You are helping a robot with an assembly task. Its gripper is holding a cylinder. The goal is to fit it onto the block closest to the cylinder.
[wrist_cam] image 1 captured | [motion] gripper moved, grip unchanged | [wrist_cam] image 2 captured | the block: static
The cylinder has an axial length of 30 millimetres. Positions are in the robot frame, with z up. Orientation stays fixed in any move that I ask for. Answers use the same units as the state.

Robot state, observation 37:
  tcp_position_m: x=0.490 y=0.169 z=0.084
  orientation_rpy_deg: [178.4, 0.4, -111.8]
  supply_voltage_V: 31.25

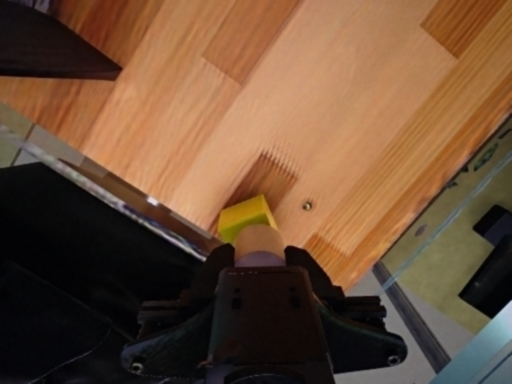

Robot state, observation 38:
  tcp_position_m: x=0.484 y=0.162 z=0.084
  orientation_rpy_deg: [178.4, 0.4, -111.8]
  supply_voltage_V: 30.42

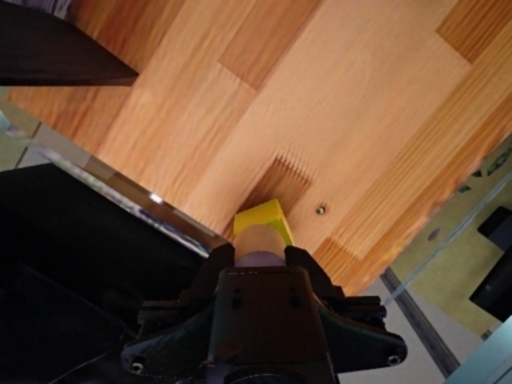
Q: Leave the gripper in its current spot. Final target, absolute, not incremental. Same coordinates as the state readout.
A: x=0.484 y=0.162 z=0.084

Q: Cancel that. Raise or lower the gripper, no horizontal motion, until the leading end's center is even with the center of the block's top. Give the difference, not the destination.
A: x=0.000 y=0.000 z=-0.006

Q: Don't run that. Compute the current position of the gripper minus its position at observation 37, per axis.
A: x=-0.006 y=-0.007 z=0.000
